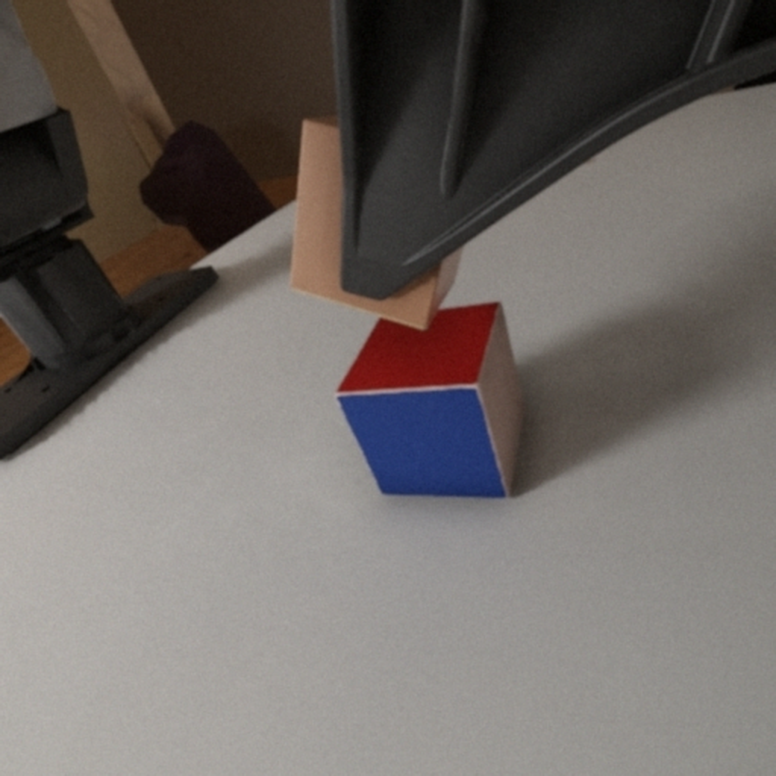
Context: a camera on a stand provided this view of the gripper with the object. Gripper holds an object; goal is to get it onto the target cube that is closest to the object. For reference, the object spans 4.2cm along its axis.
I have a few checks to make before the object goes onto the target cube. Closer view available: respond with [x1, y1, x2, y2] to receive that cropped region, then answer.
[230, 130, 590, 490]
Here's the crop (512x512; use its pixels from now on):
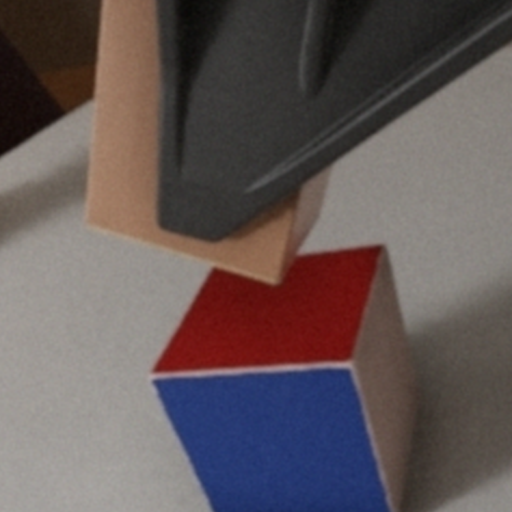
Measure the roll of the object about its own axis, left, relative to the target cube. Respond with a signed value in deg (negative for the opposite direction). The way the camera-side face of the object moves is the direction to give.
-1
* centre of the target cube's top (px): (271, 306)
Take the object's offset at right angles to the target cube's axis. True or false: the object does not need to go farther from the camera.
True
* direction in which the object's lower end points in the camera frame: [-0.18, 0.83, 0.54]
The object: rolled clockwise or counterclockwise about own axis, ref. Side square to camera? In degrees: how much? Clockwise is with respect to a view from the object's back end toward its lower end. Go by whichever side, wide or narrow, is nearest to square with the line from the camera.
clockwise, 14 degrees
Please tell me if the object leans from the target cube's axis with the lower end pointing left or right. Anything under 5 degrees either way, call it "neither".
left
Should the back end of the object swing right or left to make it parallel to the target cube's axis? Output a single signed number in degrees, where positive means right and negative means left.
-28
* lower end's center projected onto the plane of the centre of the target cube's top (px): (231, 280)
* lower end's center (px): (212, 225)
